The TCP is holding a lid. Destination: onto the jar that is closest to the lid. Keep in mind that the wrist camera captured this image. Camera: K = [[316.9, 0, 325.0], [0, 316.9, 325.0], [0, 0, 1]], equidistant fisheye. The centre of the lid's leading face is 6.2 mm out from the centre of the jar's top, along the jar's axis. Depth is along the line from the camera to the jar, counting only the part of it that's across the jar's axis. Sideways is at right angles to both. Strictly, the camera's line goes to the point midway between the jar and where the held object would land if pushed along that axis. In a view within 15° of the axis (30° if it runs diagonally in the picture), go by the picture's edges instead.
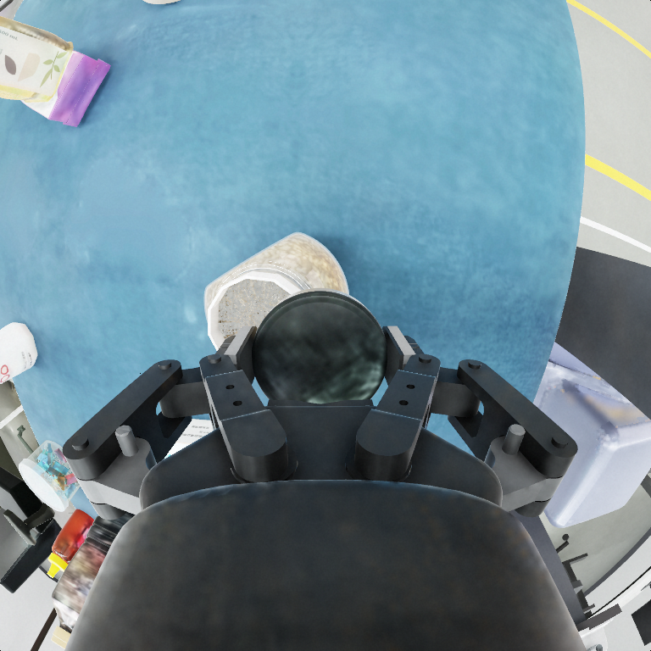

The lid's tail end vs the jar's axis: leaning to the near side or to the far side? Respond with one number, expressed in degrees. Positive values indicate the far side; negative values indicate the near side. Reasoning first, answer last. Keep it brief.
Leading end at (319, 351)
10 mm back along its center line: (319, 357)
If it were straight, that would be at (318, 360)
The difference has a component of 2.9 px to the near side
At about 1.93 px/mm, that's 2.9 / 1.93 = 1.5 mm
Its tail end leans asin(1.5 / 10) = 9° that way, so its leading end points to the far side
=> -9
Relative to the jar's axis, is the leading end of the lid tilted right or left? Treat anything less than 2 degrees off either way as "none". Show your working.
Leading end at (319, 351)
10 mm back along its center line: (319, 357)
If it were straight, that would be at (318, 360)
The difference has a component of 0.3 px right
At about 2.13 px/mm, that's 0.3 / 2.13 = 0.1 mm
Its tail end leans asin(0.1 / 10) = 1° that way, so its leading end points left
=> none
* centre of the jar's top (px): (256, 329)
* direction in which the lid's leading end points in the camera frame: [-0.02, -0.22, 0.98]
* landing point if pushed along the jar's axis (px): (320, 346)
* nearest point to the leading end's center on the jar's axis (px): (253, 333)
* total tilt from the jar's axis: 9 degrees
